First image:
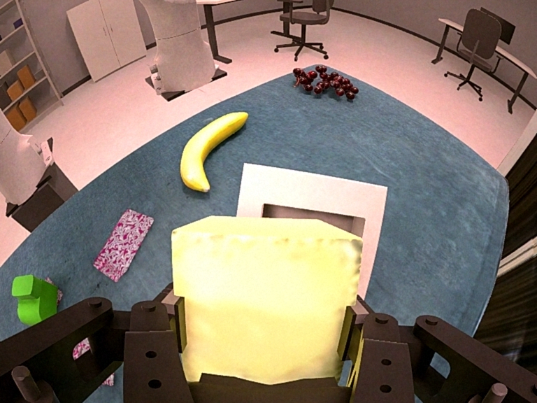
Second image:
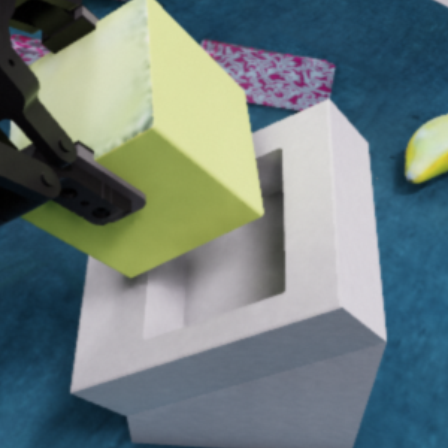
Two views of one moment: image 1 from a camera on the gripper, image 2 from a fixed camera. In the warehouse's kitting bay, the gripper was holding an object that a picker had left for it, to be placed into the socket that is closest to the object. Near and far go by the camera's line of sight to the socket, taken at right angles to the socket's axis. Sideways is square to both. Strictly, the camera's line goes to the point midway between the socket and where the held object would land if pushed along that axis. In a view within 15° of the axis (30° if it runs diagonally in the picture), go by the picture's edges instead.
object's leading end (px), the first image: [262, 270]
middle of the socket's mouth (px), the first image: [307, 262]
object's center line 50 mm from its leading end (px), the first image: [262, 304]
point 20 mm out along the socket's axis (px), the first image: [311, 272]
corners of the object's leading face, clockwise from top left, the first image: [209, 214], [319, 219], [310, 317], [210, 314]
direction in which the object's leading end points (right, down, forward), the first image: [-0.03, -0.03, 1.00]
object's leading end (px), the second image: [189, 183]
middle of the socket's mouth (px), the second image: [213, 242]
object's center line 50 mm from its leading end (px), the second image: [112, 124]
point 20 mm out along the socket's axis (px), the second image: [183, 220]
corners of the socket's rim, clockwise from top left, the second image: [154, 202], [282, 146], [285, 292], [142, 340]
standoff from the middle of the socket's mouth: 9 mm
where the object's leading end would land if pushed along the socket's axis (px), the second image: [202, 193]
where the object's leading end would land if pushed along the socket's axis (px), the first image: [263, 266]
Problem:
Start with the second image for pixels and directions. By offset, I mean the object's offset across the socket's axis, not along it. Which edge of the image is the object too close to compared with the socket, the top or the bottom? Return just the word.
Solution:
top
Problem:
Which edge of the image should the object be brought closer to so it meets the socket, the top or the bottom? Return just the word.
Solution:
bottom
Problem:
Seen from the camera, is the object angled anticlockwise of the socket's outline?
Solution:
Yes
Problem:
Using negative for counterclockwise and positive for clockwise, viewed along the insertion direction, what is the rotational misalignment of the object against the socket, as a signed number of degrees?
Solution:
-6°
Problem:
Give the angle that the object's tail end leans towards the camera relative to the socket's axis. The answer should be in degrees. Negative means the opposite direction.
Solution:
3
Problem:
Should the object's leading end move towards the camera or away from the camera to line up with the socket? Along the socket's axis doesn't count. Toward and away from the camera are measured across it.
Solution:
towards
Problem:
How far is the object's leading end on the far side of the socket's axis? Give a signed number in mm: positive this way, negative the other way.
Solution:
27
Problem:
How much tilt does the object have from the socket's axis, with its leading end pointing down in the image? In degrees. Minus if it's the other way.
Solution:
-1
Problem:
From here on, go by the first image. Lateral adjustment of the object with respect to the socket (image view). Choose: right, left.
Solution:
Right
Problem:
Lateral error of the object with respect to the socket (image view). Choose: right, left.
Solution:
Left
